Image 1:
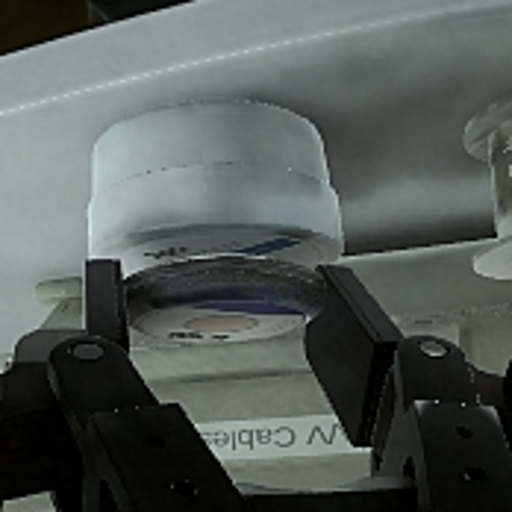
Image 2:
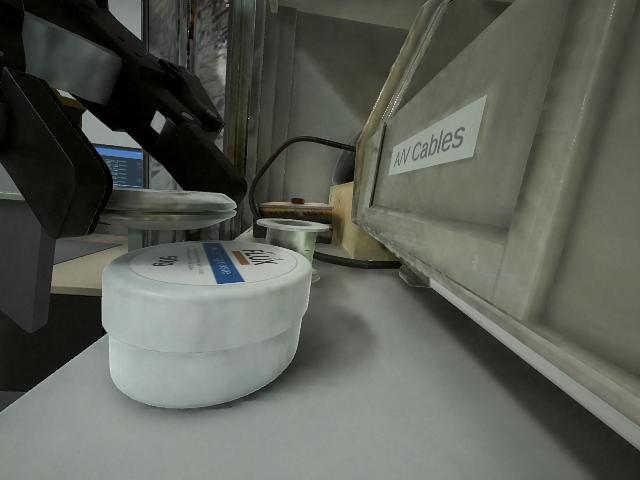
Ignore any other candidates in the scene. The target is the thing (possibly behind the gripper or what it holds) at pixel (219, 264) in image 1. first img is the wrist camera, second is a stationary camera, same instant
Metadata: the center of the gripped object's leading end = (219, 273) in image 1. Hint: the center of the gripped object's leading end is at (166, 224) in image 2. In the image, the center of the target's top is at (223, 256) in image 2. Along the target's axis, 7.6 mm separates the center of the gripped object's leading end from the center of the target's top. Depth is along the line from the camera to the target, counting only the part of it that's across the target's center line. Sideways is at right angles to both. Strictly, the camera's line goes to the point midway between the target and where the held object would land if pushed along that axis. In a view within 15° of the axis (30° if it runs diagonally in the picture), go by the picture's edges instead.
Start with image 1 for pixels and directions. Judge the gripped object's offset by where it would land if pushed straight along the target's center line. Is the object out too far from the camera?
No
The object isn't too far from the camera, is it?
No, it isn't.
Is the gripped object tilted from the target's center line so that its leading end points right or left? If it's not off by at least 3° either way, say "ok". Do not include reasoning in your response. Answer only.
ok
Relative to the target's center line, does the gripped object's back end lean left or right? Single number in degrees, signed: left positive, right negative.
1
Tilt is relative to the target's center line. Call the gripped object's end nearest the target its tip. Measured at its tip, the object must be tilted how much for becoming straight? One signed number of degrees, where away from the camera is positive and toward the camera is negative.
-2°
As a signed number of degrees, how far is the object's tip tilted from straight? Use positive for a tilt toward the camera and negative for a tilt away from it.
-2°
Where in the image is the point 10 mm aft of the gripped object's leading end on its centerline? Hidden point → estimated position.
(220, 321)
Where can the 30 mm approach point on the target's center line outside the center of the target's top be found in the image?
(225, 393)
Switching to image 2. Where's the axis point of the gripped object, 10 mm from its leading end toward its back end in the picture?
(165, 192)
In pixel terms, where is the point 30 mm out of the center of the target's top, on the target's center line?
(227, 157)
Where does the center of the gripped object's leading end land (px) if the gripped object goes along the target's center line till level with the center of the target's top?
(166, 247)
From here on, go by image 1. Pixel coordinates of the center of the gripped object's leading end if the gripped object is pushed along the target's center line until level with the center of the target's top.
(216, 237)
